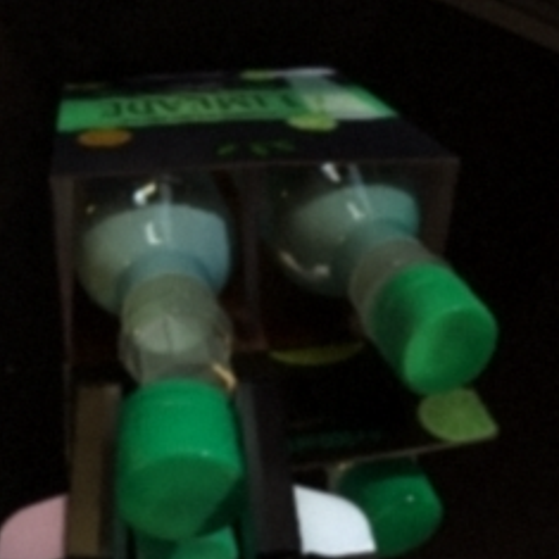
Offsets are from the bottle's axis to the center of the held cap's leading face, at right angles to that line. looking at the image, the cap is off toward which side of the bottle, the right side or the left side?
the left side
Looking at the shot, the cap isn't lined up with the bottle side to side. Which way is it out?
Left
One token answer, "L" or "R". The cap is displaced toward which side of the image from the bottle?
L
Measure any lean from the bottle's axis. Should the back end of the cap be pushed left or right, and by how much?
Right, 5°
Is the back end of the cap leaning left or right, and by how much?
Left, 5°
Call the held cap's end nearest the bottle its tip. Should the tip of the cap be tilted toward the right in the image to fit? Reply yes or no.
no
